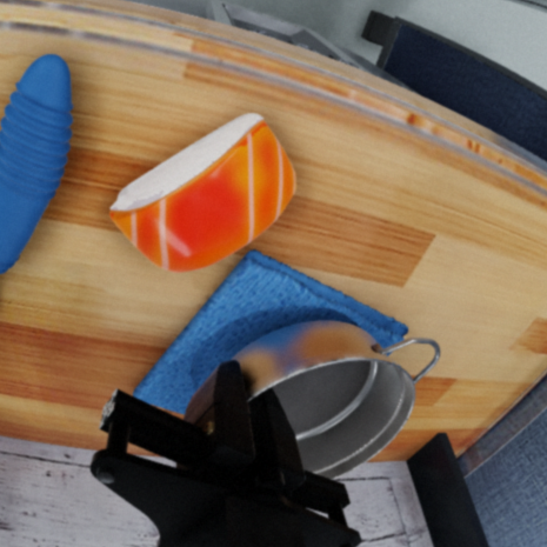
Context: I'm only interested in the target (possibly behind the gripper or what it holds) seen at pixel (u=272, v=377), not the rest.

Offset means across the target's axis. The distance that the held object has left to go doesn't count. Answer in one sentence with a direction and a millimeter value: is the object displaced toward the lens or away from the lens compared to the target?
It is displaced 1.8 mm toward the lens.
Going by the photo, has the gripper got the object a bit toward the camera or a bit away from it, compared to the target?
A bit toward the camera, 1.8 mm.
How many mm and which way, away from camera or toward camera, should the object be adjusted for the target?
1.8 mm away from the camera.
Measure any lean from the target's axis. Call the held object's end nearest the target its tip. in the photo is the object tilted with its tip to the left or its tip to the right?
left
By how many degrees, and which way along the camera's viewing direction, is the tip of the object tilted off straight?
5° away from the camera
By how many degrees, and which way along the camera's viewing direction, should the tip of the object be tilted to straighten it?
5° toward the camera
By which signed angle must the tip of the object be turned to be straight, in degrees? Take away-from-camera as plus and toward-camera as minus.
-5°
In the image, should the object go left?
Yes
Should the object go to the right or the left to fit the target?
It should go to the left.
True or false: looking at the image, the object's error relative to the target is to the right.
True
